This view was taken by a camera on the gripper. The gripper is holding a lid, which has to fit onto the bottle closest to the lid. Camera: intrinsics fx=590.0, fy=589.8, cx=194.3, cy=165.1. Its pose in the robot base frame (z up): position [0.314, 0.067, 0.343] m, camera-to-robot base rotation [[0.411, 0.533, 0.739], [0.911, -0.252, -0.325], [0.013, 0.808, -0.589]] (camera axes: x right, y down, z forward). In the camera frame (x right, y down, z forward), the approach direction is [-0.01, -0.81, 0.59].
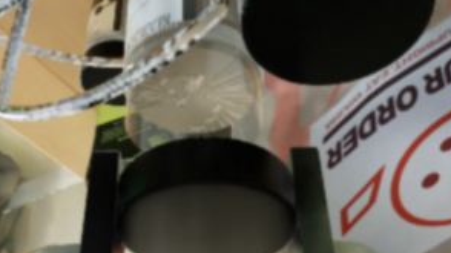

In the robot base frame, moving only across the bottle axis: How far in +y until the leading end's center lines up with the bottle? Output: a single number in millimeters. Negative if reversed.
-4
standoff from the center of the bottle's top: 37 mm
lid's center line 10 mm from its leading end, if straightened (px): (206, 224)
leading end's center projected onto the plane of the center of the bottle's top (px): (202, 87)
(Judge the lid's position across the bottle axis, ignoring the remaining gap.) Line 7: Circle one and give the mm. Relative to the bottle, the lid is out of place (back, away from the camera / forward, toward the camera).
Forward, toward the camera, 3 mm
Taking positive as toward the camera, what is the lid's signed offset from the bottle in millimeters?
+3 mm
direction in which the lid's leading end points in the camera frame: [-0.01, -0.80, 0.60]
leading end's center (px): (205, 191)
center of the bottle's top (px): (193, 94)
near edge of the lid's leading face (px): (204, 135)
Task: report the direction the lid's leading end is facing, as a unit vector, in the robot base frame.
[0.01, 0.00, -1.00]
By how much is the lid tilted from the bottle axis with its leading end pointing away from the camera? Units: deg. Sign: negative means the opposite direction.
0
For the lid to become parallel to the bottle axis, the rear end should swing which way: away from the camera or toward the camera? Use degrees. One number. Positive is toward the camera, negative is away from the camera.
0
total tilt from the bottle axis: 1°
